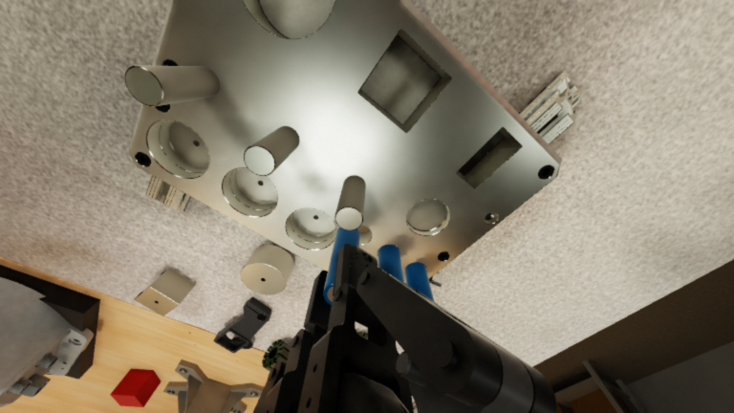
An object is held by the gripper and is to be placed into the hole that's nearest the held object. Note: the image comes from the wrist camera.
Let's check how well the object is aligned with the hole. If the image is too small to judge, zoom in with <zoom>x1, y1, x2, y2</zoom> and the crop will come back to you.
<zoom>310, 170, 410, 270</zoom>
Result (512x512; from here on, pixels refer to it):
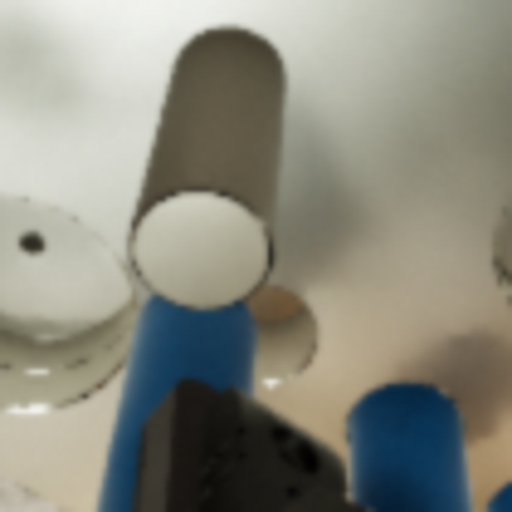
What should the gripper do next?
Swing the object's rear end 6° away from the viewer, pivoting on its leading end. Shift the object 9 mm to the right and 2 mm away from the viewer. Then guide it straight in.
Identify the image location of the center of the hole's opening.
(256, 335)
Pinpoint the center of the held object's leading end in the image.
(196, 330)
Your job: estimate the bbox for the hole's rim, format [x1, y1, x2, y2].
[196, 284, 316, 383]
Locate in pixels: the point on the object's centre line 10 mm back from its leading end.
(192, 366)
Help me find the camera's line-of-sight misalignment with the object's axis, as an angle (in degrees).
30
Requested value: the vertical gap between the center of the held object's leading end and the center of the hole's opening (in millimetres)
3
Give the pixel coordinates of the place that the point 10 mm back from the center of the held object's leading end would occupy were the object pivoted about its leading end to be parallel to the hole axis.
(190, 372)
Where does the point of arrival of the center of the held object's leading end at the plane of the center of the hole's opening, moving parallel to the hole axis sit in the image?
(198, 318)
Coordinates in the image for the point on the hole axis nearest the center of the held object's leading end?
(254, 347)
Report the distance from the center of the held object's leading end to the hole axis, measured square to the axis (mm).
9
